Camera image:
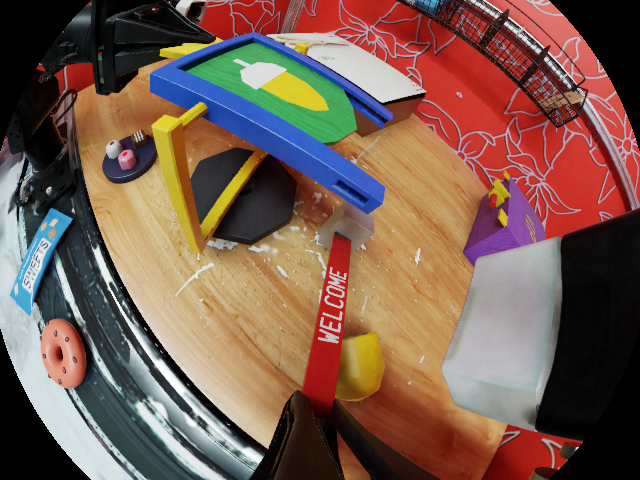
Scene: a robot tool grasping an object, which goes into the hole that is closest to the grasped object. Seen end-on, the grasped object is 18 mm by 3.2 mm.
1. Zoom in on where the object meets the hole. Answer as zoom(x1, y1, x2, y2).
zoom(280, 210, 380, 310)
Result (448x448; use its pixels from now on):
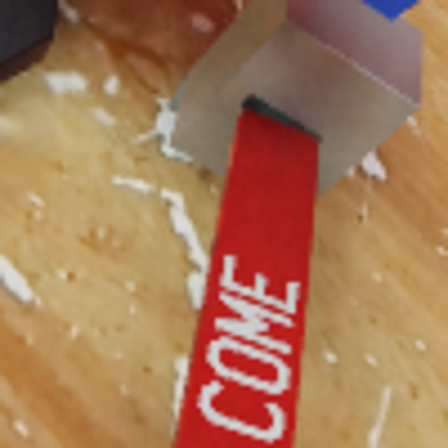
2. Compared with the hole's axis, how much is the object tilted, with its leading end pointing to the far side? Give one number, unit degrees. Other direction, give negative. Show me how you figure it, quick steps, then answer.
If it were straight, the object would be seen about 42° from end-on
It's seen about 36° from end-on
Its rear end leans 42 - 36 = 6° to the near side, so its leading end points to the far side
Final answer: 6
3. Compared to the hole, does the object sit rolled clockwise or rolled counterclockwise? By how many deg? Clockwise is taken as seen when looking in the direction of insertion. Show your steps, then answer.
Across its leading end, its midline runs from (242, 108) to (315, 139)
Matched to the hole, that would run from (246, 102) to (311, 144)
So it's rolled about 11° counterclockwise
Final answer: 11° counterclockwise
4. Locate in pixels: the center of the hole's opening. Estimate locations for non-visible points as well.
(282, 122)
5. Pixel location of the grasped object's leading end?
(279, 124)
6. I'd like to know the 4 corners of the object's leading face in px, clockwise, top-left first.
(244, 104), (317, 135), (313, 142), (240, 112)
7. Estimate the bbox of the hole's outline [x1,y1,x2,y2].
[239, 93, 324, 149]
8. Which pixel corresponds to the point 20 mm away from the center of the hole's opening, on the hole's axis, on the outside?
(270, 190)
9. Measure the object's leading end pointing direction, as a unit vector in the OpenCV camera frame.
[0.15, -0.58, 0.80]
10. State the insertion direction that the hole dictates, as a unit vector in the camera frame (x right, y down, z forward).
[0.19, -0.67, 0.72]
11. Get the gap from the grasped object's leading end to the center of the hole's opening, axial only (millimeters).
0.7
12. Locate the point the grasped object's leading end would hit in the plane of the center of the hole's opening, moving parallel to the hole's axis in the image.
(279, 121)
